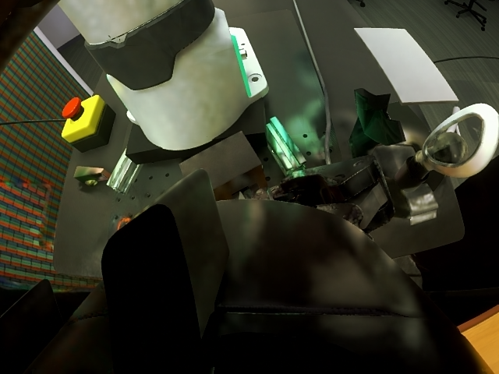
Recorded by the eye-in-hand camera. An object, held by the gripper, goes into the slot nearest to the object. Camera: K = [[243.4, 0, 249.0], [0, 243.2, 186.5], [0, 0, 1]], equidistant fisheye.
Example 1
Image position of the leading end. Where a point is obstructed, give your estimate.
(246, 190)
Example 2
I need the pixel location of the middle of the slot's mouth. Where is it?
(240, 192)
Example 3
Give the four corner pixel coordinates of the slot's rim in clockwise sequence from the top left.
(231, 194), (247, 186), (248, 189), (233, 197)
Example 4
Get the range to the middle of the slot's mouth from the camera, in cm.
19.4 cm
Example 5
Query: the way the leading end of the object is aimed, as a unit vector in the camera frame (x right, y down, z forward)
[-0.46, -0.85, 0.24]
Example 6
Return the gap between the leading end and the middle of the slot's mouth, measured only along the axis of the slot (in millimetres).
2.5
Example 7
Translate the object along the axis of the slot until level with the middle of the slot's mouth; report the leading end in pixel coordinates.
(245, 187)
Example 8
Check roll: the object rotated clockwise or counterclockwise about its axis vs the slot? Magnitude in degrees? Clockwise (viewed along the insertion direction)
Unclear from this view: probably between 8° clockwise and 22° counterclockwise. A closer look or another angle would help.
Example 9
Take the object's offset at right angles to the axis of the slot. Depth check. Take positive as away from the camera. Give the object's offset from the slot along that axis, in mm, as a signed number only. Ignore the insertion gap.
-3.1
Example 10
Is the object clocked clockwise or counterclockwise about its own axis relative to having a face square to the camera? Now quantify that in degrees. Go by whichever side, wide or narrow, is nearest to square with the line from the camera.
Hard to tell from this view: somewhere between 10° clockwise and 20° counterclockwise. I'd look again from closer, or from another side.
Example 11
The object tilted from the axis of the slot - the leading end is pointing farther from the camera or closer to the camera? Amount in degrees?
11° closer
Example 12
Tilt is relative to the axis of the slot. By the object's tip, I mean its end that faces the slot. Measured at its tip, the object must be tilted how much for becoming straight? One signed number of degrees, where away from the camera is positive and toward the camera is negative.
+11°
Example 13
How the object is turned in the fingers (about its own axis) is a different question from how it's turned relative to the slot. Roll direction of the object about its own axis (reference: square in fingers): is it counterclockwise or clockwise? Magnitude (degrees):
Hard to tell from this view: probably between 11° clockwise and 19° counterclockwise. I'd look again from closer, or from another side.
